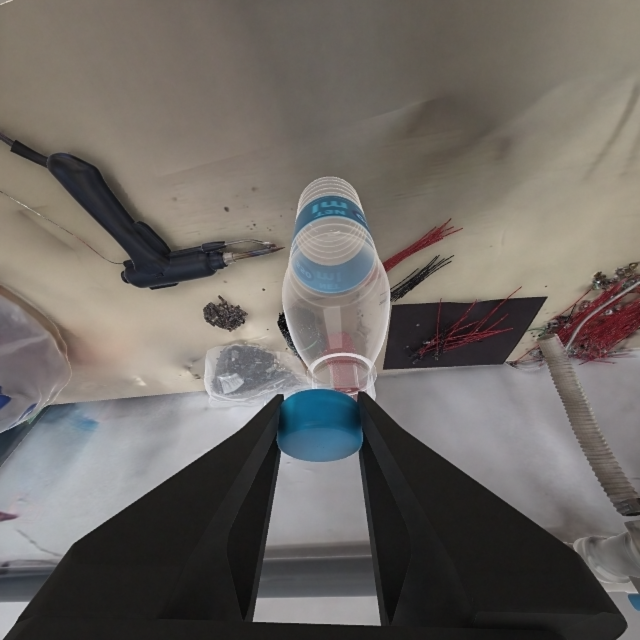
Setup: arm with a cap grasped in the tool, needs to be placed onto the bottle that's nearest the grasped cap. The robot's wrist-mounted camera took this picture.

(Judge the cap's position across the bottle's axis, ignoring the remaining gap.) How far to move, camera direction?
2.2 mm toward the camera.
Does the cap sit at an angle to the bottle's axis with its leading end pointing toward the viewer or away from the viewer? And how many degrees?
Away, 2°
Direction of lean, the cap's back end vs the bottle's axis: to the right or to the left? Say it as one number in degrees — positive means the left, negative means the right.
0
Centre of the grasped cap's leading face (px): (319, 411)
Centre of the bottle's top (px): (343, 403)
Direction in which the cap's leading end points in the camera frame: [0.00, -0.66, 0.75]
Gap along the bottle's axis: 2.1 mm
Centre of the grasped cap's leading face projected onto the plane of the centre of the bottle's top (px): (319, 406)
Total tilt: 2°
